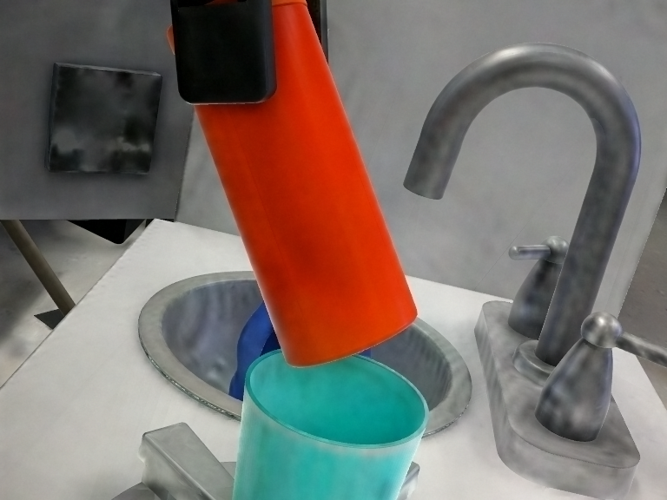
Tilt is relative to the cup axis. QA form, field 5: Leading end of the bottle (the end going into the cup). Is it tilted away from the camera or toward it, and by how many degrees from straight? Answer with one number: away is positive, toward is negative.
-12°

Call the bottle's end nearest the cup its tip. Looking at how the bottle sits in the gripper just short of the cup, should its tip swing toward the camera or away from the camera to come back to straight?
Its tip should swing 12° away from the camera.

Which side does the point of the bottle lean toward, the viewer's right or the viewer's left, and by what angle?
The viewer's right, 35°
